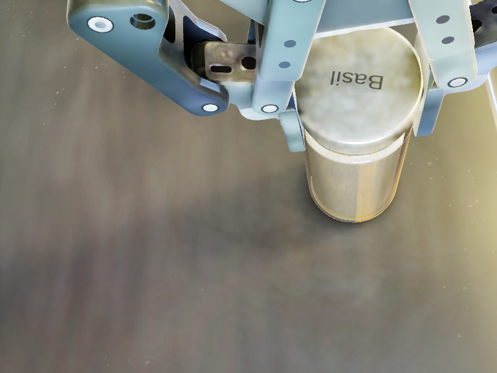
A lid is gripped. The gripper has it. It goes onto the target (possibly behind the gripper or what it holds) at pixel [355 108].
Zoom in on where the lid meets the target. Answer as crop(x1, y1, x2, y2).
crop(280, 0, 480, 200)
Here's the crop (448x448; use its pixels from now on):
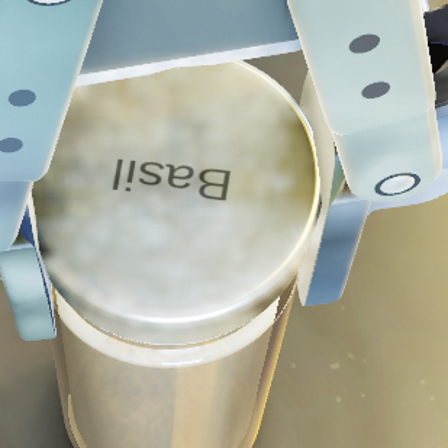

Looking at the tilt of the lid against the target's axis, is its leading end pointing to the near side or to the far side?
Far side

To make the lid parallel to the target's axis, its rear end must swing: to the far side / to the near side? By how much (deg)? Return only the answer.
Far side, 10 degrees

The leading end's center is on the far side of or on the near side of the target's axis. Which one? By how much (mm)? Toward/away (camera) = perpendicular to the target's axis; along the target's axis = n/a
Far side, 0.4 mm

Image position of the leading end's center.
(170, 214)

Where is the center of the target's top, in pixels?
(167, 243)

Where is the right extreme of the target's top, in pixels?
(300, 245)

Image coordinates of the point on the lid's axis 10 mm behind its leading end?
(170, 190)

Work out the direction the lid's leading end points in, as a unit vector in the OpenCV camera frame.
[0.20, 0.20, 0.96]

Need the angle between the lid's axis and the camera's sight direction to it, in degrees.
21 degrees

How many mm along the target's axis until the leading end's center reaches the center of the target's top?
8.8 mm

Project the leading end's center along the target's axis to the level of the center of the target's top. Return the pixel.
(168, 241)
